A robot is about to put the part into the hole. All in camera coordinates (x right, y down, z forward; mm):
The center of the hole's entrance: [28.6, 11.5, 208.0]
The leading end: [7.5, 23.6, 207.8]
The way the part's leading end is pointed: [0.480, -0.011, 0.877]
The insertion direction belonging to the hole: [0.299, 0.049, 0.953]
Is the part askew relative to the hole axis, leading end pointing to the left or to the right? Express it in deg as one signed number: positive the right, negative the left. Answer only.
11
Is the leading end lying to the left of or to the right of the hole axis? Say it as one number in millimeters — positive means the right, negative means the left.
-20.2
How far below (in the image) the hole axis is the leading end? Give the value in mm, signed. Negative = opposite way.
12.1
